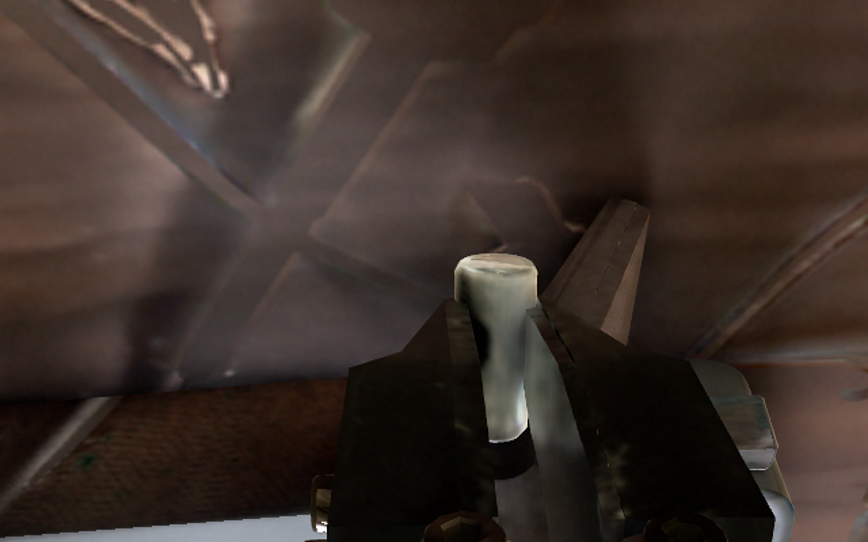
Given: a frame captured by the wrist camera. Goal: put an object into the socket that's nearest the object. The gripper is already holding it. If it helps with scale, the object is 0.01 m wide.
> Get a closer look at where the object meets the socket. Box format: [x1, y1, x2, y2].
[320, 220, 640, 540]
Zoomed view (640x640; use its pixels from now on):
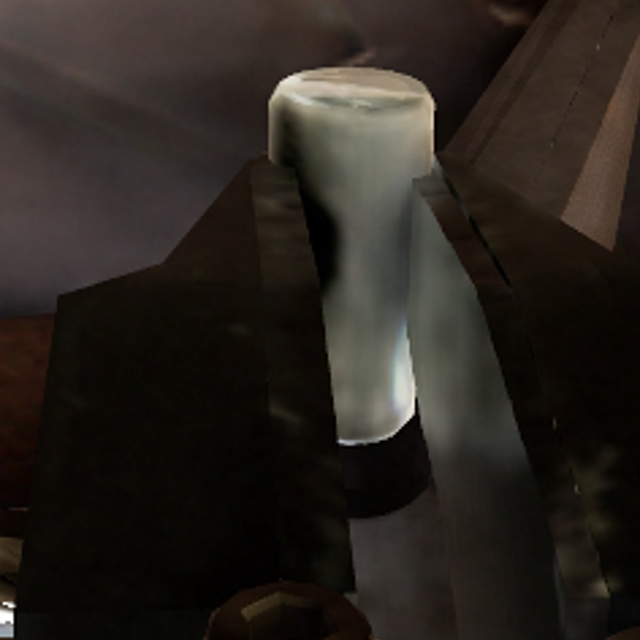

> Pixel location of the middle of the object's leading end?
(345, 418)

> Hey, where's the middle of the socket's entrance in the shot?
(353, 445)

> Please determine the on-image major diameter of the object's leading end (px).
139 px

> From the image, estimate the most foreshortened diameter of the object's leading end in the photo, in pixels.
62 px

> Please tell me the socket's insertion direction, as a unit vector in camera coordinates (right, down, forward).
[0.02, 0.71, 0.71]

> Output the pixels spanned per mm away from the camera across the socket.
12.6

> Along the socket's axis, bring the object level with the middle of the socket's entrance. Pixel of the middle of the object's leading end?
(343, 444)

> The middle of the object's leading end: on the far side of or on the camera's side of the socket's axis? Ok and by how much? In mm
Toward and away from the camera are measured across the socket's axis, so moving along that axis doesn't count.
0.0 mm

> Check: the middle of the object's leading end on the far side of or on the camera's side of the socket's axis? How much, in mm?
0.0 mm

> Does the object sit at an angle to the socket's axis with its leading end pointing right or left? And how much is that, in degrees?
Right, 1°

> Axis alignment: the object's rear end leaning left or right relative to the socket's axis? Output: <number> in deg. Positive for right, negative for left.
-1

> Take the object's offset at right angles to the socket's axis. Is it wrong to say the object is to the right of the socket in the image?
Yes

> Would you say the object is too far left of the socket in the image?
Yes

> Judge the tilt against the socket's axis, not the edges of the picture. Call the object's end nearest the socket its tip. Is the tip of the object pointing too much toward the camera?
Yes

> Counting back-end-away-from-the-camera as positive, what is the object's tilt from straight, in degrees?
27 degrees

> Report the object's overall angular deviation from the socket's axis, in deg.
27°
